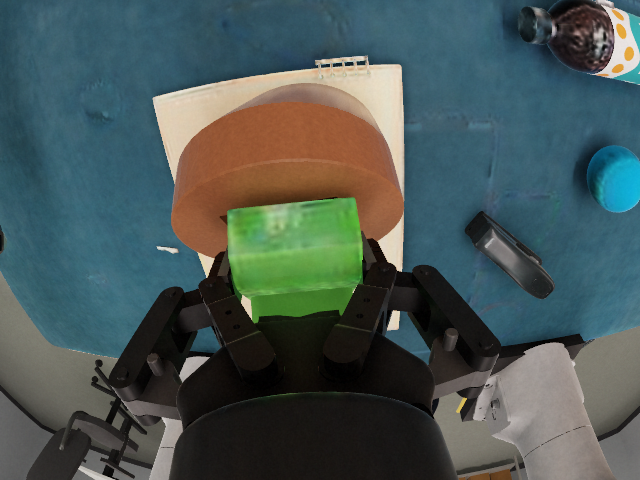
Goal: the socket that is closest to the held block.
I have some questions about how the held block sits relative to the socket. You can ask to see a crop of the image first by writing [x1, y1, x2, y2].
[130, 130, 400, 400]
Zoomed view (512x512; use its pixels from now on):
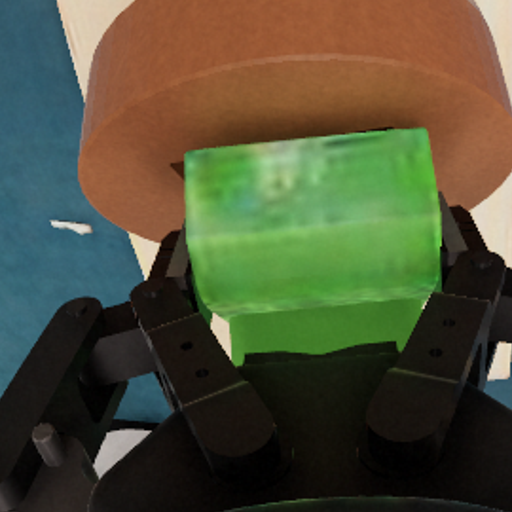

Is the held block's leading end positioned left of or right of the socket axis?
Right

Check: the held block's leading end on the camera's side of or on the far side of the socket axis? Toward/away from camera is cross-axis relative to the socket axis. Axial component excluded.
Camera's side

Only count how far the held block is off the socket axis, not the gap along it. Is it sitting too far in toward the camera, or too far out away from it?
Too far in toward the camera

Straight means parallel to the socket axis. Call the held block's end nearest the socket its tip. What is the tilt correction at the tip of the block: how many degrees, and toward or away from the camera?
4° away from the camera

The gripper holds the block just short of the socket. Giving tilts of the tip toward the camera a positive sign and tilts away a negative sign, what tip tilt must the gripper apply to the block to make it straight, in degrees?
-4°

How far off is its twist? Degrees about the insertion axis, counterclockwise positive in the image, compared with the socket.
-8
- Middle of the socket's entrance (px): [301, 189]
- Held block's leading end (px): [311, 180]
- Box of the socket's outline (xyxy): [168, 125, 407, 235]
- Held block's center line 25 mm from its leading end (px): [319, 261]
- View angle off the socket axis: 66 degrees
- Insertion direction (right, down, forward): [-0.11, -0.92, 0.38]
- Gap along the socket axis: 3 mm
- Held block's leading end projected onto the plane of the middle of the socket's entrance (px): [311, 171]
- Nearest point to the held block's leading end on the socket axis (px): [301, 198]
